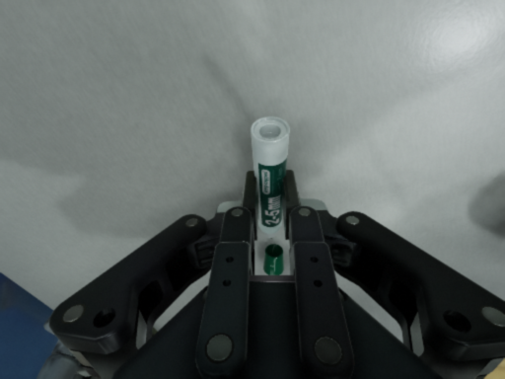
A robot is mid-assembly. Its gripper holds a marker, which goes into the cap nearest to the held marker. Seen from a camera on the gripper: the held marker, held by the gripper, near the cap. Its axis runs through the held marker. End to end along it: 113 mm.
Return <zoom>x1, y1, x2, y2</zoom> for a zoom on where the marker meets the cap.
<zoom>210, 190, 310, 290</zoom>
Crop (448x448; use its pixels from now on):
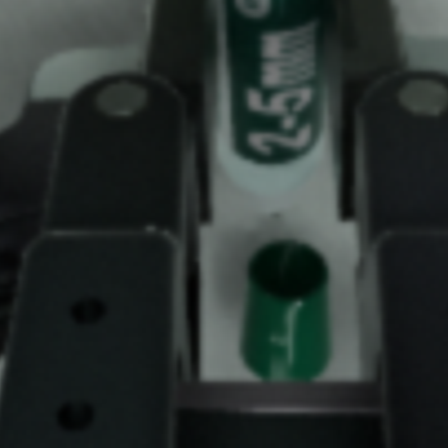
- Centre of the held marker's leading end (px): (275, 206)
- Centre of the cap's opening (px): (288, 270)
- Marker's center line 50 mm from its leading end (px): (275, 55)
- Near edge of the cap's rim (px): (287, 298)
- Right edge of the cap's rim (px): (323, 271)
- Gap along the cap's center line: 17 mm
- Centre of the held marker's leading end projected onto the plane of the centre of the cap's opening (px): (273, 270)
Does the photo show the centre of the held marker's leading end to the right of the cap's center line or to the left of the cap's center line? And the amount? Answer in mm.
Left, 3 mm
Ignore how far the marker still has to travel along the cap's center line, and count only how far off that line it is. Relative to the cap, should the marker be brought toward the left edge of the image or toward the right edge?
It should be brought toward the right edge.
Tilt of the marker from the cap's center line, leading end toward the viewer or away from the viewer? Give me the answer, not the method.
Away
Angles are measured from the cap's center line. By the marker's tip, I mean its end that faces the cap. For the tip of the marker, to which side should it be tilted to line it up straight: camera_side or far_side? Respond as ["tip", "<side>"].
["tip", "camera_side"]
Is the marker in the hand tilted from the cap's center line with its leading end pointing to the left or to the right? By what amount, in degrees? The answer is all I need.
0 deg
